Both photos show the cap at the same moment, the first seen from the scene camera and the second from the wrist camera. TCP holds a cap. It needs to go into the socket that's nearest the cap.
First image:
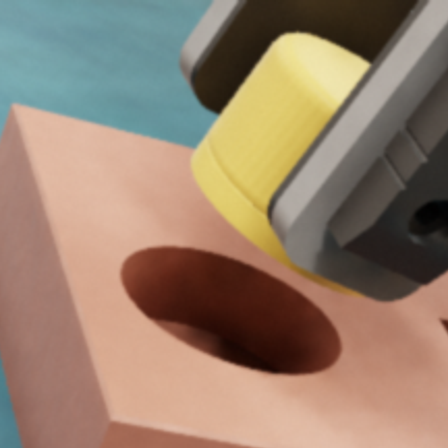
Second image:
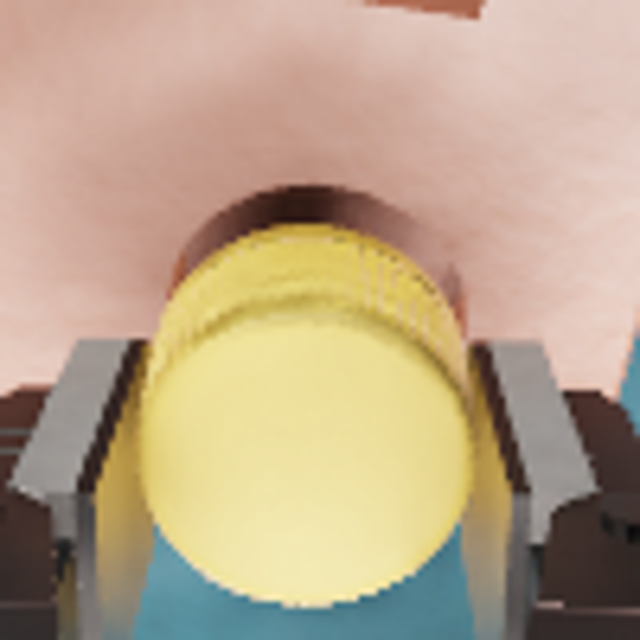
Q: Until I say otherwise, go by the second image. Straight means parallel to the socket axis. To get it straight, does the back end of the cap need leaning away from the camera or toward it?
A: Away from the camera
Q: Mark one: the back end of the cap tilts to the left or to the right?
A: right
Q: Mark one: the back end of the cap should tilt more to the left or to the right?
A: left
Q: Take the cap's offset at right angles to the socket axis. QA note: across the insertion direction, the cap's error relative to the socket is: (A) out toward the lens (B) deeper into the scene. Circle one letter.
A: A
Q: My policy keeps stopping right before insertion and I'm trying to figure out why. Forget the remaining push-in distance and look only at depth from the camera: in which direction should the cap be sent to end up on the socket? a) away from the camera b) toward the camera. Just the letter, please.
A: a
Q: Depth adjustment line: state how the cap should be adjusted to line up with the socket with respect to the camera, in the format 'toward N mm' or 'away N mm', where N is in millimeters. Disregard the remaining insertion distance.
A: away 2.6 mm
